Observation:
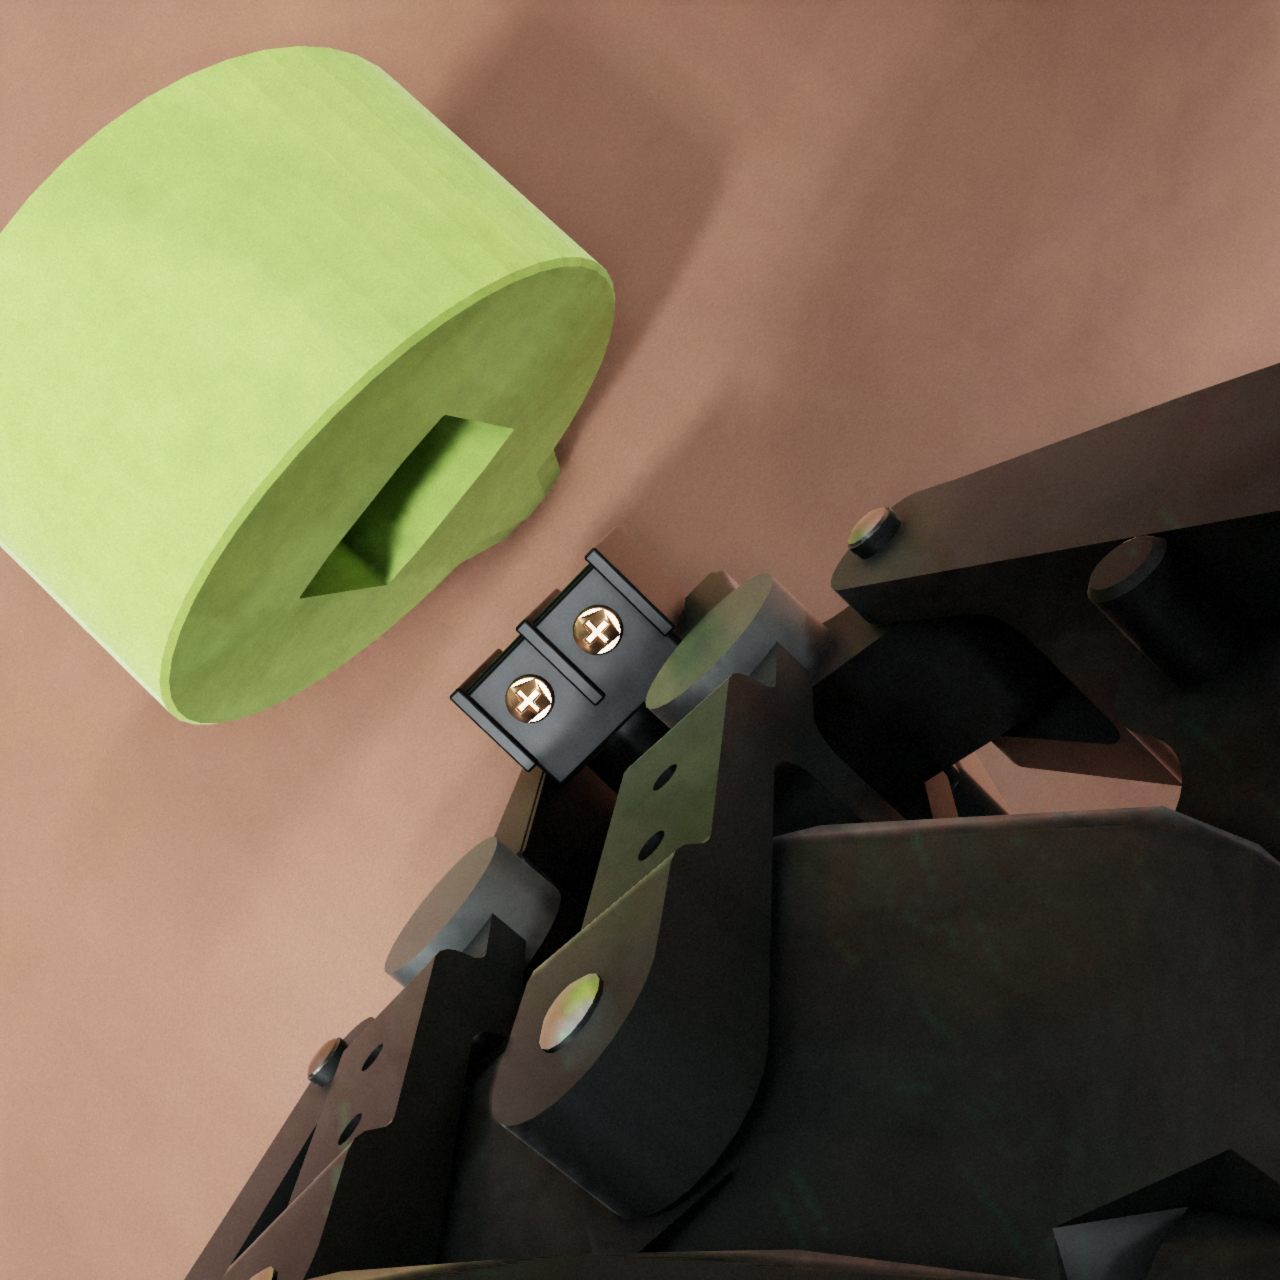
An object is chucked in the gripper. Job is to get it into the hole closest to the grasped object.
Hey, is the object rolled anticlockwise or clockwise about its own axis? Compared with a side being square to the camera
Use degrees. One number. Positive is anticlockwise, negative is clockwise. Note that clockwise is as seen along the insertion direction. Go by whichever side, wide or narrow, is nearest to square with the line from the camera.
+15

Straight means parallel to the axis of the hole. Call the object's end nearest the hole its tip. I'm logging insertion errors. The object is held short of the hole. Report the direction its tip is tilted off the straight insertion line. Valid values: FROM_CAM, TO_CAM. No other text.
TO_CAM

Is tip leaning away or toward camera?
toward

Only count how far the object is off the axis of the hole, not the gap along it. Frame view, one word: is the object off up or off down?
up

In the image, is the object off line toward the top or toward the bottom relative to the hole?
Toward the top

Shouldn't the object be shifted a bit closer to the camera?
Yes

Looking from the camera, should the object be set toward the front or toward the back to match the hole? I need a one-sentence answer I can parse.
It should be set toward the front.

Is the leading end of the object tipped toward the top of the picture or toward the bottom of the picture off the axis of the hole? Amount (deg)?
Up, 1°
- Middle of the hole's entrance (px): [413, 508]
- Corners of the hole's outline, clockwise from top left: [440, 413], [516, 429], [390, 584], [294, 599]
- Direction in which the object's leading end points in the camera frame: [-0.72, -0.69, -0.08]
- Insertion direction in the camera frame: [-0.73, -0.68, 0.08]
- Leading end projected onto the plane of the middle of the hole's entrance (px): [431, 507]
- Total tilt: 9°
